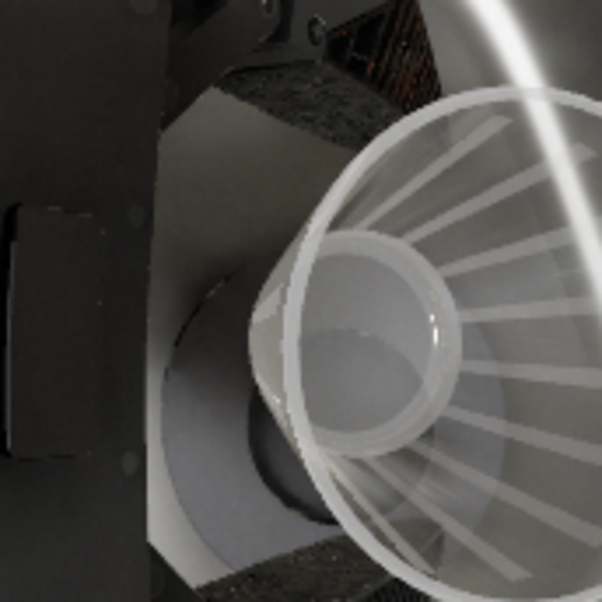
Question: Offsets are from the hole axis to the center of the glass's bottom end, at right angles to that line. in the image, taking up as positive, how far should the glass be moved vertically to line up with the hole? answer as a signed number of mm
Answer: -28.5 mm

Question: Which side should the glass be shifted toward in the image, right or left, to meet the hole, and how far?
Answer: Right, 5.4 mm

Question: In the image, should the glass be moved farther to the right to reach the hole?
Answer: Yes

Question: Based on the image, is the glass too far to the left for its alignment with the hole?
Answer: Yes
